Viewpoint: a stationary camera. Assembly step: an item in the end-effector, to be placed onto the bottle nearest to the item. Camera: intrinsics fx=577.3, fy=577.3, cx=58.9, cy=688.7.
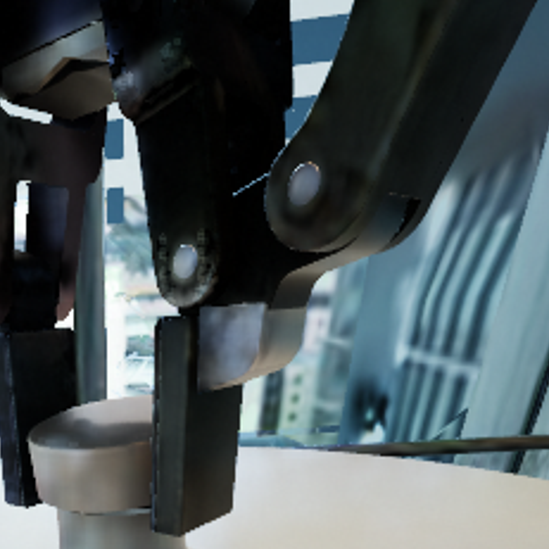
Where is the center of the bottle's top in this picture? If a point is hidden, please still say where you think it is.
(120, 496)

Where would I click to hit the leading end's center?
(120, 477)

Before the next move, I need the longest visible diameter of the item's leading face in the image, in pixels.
171 px

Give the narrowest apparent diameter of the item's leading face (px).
59 px

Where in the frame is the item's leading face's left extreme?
(38, 489)

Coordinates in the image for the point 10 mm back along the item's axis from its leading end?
(116, 432)

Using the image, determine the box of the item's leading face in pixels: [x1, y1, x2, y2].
[38, 448, 208, 512]

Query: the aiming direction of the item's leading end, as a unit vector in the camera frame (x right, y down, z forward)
[0.16, 0.77, 0.61]

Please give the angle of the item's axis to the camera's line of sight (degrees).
71.0 degrees

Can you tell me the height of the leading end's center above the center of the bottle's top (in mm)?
4.5 mm

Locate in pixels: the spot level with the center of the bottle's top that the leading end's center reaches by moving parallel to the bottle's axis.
(121, 497)

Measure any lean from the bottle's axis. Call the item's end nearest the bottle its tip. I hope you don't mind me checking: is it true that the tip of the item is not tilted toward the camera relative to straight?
Yes

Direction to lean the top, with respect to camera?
Away from the camera.
